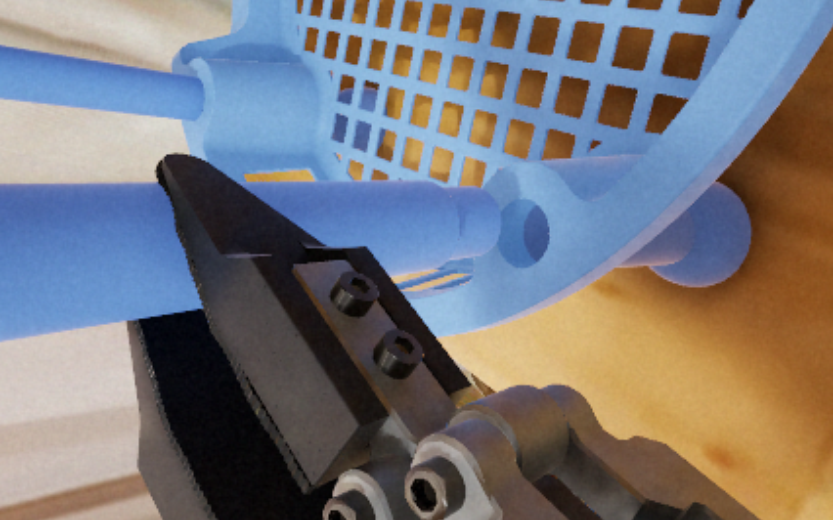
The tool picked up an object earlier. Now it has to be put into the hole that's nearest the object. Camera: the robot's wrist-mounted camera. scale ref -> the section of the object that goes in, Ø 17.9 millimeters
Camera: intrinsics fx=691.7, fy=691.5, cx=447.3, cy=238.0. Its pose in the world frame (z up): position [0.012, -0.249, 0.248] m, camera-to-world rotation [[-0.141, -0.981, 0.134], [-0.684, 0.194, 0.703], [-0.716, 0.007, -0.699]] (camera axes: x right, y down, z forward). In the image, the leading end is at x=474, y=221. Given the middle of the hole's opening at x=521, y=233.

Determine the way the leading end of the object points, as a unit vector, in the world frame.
[0.09, 0.11, -0.99]
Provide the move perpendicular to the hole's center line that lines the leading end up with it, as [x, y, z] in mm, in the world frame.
[-3.5, -1.3, 0.0]
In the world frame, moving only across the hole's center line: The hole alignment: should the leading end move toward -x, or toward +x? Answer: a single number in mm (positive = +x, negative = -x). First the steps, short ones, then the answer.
Move toward the bottom of the picture ≈ 3.1 mm, along [-0.98, 0.21, 0.00]
Move further from the camera ≈ -2.0 mm, along [0.21, 0.98, 0.00]
x: 3.1 × -0.98 + -2.0 × 0.21 = -3.5 mm
Final answer: -3.5
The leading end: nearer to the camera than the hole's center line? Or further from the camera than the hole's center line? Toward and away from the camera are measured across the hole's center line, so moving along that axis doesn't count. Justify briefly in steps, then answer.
Leading end at x=474, y=221, hole at x=521, y=233
Gap along the axis ≈ 16.4 mm
Pushed straight in, it lands at x=515, y=221
Its miss has a component of 5.7 px further from the camera
Scale that way ≈ 2.83 px/mm
Offset = 5.7 / 2.83 = 2.0 mm
Final answer: further
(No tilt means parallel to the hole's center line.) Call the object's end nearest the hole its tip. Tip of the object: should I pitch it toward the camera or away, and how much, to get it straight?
Toward, 7°
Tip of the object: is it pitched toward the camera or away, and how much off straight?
Away, 7°
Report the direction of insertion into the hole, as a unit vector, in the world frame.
[0.00, 0.00, -1.00]
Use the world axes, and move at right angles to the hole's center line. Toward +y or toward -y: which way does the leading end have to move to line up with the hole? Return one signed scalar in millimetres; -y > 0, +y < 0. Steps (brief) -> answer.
Move toward the bottom of the picture ≈ 3.1 mm, along [-0.98, 0.21, 0.00]
Move further from the camera ≈ -2.0 mm, along [0.21, 0.98, 0.00]
y: 3.1 × 0.21 + -2.0 × 0.98 = -1.3 mm
Final answer: 1.3
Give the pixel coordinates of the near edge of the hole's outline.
x=549, y=233
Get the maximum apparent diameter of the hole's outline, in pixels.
69
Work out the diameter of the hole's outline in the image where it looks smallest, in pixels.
53
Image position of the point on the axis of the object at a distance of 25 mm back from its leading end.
x=410, y=226
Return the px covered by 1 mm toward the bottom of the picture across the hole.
3.7
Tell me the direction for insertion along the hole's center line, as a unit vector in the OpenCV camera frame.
[0.72, -0.01, 0.70]
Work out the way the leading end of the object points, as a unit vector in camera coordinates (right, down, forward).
[0.62, -0.07, 0.78]
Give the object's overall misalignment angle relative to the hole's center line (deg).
8
